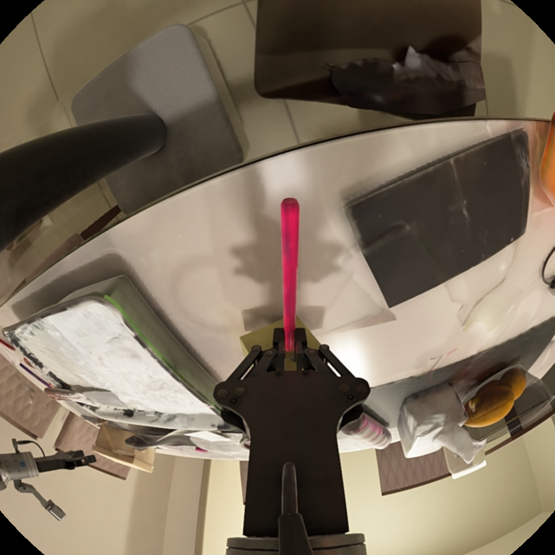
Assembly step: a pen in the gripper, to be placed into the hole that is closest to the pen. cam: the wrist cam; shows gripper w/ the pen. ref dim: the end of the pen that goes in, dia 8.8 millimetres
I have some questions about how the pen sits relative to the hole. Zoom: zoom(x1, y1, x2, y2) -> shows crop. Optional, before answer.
zoom(240, 290, 340, 390)
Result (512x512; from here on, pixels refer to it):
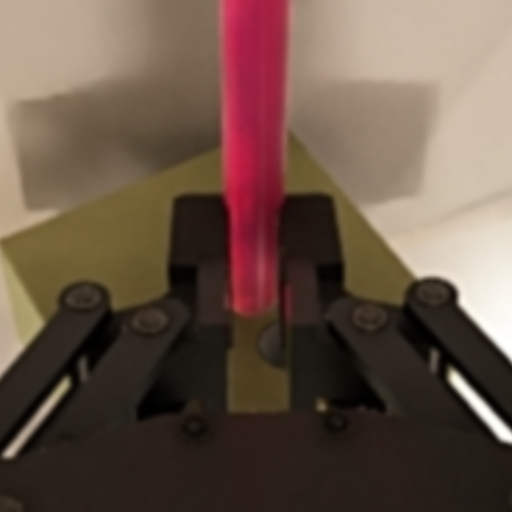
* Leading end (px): (252, 299)
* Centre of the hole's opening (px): (289, 343)
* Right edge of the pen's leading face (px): (277, 300)
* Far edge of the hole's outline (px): (289, 319)
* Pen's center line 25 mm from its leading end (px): (253, 213)
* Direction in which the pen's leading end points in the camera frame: [0.03, 0.74, 0.67]
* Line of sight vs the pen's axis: 31.8°
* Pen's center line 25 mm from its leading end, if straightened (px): (254, 204)
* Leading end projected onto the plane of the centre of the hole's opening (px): (252, 327)
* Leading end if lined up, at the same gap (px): (290, 316)
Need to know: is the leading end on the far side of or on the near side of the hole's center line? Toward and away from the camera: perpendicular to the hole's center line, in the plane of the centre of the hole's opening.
Far side
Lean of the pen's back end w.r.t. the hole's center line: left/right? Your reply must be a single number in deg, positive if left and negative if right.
-0.1
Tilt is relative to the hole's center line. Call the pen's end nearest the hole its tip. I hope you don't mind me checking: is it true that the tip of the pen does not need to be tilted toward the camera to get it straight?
No
